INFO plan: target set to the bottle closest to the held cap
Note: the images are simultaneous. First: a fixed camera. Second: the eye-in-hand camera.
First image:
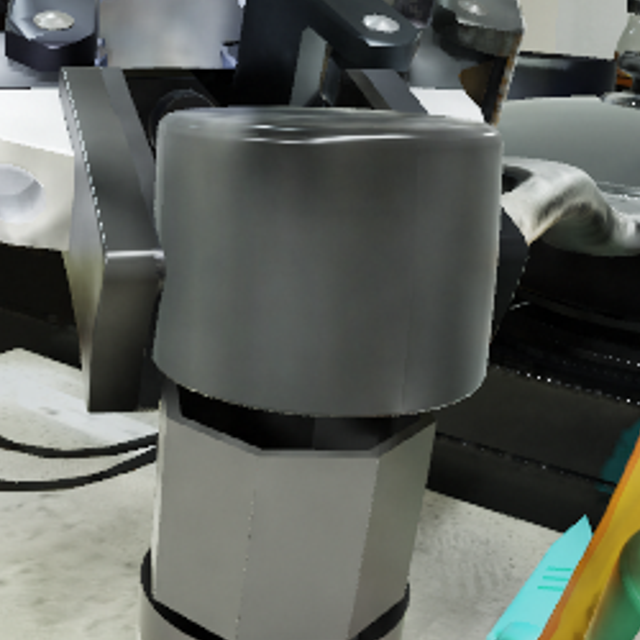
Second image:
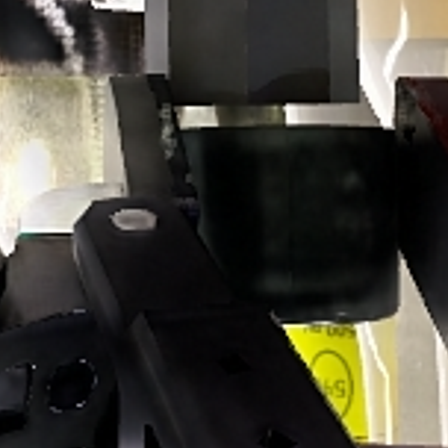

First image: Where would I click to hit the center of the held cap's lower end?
[317, 361]

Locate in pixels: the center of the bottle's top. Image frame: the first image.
[295, 397]

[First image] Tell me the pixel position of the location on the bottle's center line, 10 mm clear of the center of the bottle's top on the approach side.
[304, 302]

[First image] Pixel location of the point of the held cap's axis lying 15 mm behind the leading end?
[327, 213]

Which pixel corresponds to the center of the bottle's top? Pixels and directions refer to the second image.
[251, 104]

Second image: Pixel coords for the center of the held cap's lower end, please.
[270, 130]

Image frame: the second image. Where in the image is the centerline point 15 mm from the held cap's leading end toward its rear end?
[273, 243]

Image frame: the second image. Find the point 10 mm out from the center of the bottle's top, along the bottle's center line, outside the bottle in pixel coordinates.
[252, 179]

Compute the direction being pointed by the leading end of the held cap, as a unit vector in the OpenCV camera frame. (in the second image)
[-0.01, -0.99, 0.13]

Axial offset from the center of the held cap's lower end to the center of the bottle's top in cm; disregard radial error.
0.3 cm

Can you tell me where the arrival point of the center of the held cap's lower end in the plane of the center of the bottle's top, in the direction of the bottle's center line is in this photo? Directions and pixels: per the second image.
[269, 104]

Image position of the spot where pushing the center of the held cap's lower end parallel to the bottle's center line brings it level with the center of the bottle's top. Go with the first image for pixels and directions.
[314, 393]

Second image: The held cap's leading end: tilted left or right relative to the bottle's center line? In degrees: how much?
0.5° left

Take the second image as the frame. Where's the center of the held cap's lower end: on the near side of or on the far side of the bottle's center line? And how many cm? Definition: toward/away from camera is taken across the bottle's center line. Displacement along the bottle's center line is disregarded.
0.0 cm

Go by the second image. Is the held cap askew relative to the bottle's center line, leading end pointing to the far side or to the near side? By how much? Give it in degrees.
3.6° to the far side
